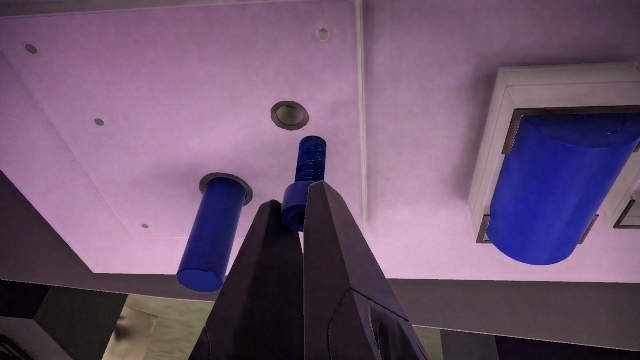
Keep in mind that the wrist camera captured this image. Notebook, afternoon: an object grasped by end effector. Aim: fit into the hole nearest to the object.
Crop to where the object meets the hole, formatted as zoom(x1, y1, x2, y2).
zoom(230, 60, 400, 230)
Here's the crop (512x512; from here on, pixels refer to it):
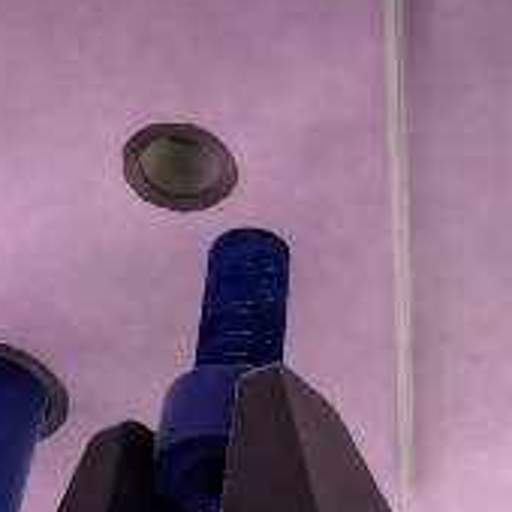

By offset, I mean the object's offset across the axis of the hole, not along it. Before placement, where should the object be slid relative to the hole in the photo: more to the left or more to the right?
It should be slid more to the left.

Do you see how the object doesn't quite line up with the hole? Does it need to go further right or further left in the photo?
It needs to go further left.

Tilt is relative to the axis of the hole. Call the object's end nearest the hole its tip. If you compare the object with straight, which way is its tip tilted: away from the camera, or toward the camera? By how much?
Toward the camera, 2 degrees

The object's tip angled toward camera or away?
toward

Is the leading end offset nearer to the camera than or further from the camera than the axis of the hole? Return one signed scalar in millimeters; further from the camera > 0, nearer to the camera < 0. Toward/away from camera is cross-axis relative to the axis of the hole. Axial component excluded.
-4

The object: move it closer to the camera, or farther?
Farther

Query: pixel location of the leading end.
(250, 253)

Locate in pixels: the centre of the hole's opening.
(179, 169)

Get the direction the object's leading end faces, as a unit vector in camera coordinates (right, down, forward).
[0.07, -0.75, 0.66]

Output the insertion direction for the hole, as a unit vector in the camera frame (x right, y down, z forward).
[0.08, -0.73, 0.68]

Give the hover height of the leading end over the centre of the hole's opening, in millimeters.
16

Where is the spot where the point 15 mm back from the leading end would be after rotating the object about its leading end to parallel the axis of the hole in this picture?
(236, 361)

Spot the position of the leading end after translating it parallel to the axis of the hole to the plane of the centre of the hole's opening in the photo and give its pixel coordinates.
(262, 156)
